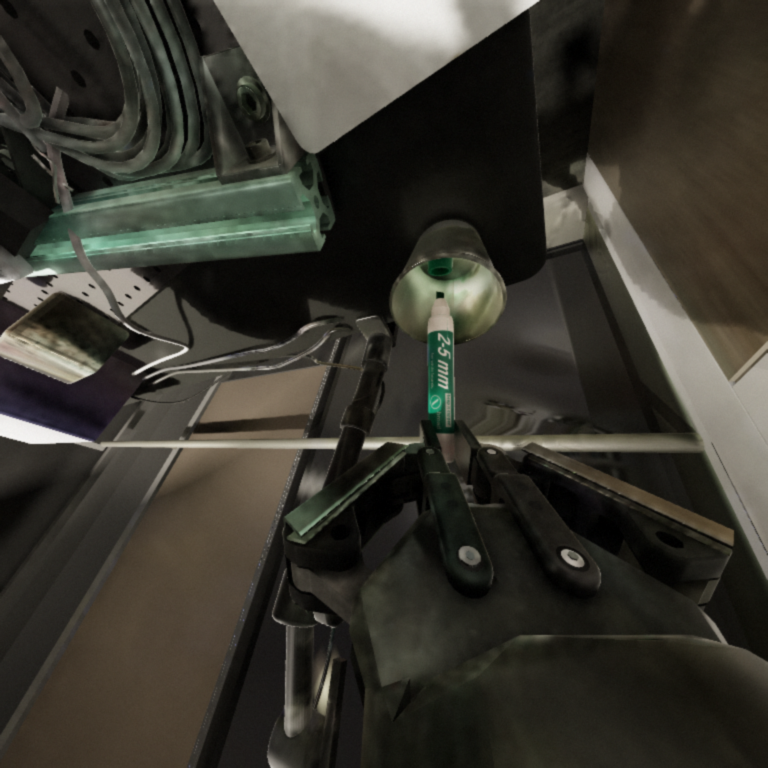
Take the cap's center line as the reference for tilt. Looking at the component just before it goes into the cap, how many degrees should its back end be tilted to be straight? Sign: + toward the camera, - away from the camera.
-8.8°
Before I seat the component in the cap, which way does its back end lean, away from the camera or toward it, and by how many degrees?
Toward the camera, by 8.8 degrees.
